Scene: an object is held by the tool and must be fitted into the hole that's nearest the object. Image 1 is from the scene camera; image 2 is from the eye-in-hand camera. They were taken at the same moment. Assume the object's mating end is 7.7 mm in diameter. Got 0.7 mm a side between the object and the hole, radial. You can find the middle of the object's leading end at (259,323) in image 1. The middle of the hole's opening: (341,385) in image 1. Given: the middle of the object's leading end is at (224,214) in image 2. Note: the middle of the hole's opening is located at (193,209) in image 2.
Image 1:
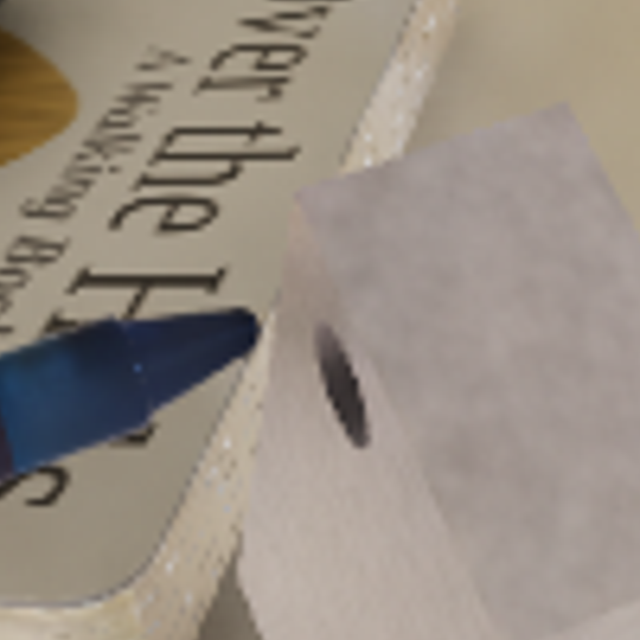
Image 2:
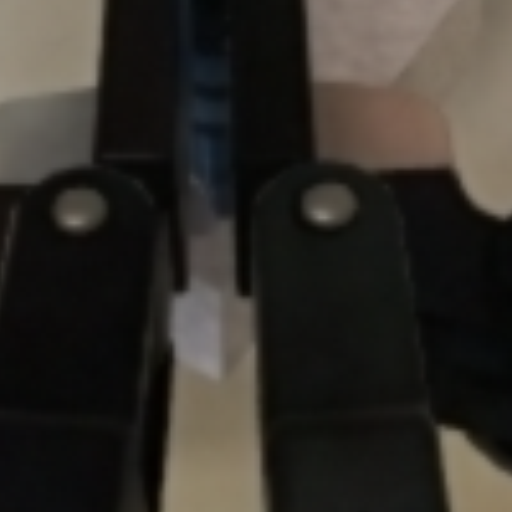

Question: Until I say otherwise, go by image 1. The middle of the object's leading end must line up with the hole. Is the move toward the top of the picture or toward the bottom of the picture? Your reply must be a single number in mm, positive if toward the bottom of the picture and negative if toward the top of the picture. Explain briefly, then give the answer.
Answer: Leading end at (259,323), hole at (341,385)
Gap along the axis ≈ 3.7 mm
Pushed straight in, it lands at (310,306)
Its miss has a component of 84.8 px toward the top of the picture
Scale that way ≈ 15.12 px/mm
Offset = 84.8 / 15.12 = 5.6 mm
Answer: +5.6
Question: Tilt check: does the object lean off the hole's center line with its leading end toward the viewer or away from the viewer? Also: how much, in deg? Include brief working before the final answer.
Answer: If it were straight, the object would be seen about 78° from end-on
It's seen about 77° from end-on
Its rear end leans 78 - 77 = 1° toward the viewer, so its leading end points away from the viewer
Answer: 1 deg away
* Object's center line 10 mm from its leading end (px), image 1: (118,374)
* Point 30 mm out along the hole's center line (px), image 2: (186,39)
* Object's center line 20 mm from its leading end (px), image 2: (218,102)
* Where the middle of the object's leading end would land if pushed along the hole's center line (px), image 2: (224,233)
